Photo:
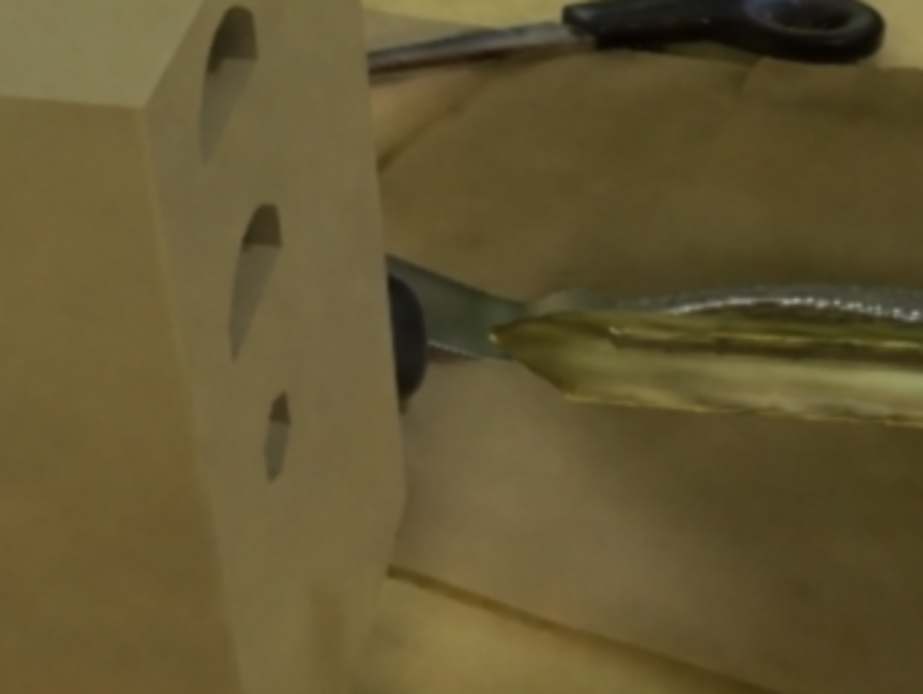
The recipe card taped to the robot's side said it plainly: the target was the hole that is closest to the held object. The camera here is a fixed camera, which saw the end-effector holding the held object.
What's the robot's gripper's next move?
Tilt the held object's rear end 2.0° to the far side, pivoting on its leading end. Shift the held object 3 mm toward the top of the picture. Then slide it straight in.
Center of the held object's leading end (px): (490, 334)
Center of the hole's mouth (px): (253, 264)
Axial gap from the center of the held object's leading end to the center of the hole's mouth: 20 mm
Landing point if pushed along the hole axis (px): (254, 303)
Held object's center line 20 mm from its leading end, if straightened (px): (755, 369)
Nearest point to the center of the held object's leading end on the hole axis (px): (490, 294)
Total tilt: 2.7°
